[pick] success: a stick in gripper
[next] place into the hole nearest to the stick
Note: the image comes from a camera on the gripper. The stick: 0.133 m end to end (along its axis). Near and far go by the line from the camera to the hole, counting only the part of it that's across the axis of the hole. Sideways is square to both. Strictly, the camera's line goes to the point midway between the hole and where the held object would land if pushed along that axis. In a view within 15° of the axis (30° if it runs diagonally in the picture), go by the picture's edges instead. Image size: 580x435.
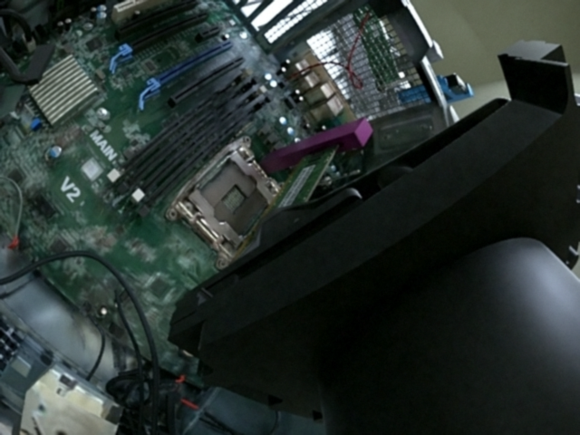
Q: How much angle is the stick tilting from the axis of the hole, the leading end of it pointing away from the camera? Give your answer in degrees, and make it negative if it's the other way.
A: 6
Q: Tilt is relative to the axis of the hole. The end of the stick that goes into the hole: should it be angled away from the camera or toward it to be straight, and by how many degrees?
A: Toward the camera, 6°
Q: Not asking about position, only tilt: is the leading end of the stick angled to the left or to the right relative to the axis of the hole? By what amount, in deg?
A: left, 4°
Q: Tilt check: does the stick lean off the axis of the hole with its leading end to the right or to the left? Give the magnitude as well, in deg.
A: left, 4°
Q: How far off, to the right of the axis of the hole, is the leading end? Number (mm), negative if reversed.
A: -1.6
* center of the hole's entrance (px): (325, 149)
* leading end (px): (320, 151)
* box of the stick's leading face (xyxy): [302, 144, 339, 159]
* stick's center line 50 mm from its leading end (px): (288, 201)
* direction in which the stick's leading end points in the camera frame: [0.43, -0.71, 0.56]
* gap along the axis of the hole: 4.8 mm
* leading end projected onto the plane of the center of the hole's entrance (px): (323, 148)
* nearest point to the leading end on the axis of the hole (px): (321, 153)
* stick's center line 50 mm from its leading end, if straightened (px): (280, 202)
